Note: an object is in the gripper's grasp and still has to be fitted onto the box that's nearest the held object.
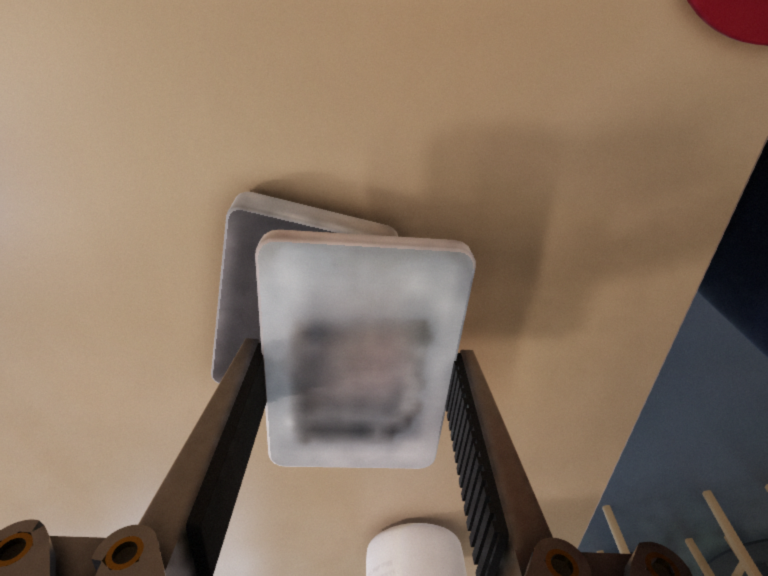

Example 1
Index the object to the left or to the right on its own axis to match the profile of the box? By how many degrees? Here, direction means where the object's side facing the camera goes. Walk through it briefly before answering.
Across its leading end, its midline runs from (268, 354) to (447, 360)
Matched to the box, that would run from (269, 339) to (443, 374)
So it's rolled about 11° to the left
Answer: 11° right
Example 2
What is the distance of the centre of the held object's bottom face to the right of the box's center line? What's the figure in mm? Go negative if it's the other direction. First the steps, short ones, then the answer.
Leading end at (359, 357), box at (296, 321)
Gap along the axis ≈ 24.3 mm
Pushed straight on, it lands at (360, 313)
Its miss has a component of 62.2 px to the right
Scale that way ≈ 2.59 px/mm
Offset = 62.2 / 2.59 = 24.0 mm
Answer: 24.0
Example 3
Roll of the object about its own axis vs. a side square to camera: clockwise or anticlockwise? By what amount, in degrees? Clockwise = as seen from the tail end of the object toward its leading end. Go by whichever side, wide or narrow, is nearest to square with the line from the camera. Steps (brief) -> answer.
Across its leading end, its midline runs from (268, 354) to (447, 360)
Square to the camera, that would run from (268, 358) to (448, 356)
So it's rolled about 3° clockwise
Answer: 3° clockwise
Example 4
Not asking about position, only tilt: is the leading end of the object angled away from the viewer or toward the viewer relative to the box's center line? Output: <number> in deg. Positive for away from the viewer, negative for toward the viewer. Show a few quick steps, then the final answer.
If it were straight, the object would be seen about 44° from end-on
It's seen about 39° from end-on
Its tail end leans 44 - 39 = 5° toward the viewer, so its leading end points away from the viewer
Answer: 5
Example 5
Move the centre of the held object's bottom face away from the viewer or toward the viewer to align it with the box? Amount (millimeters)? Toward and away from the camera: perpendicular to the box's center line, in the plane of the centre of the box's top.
7.4 mm away
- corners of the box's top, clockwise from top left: (225, 202), (405, 245), (346, 405), (208, 383)
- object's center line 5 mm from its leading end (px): (359, 367)
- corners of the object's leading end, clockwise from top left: (260, 226), (472, 239), (430, 451), (273, 448)
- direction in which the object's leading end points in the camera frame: [-0.05, -0.50, 0.87]
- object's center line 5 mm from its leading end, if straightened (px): (359, 368)
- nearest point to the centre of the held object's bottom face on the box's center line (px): (287, 367)
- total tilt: 6°
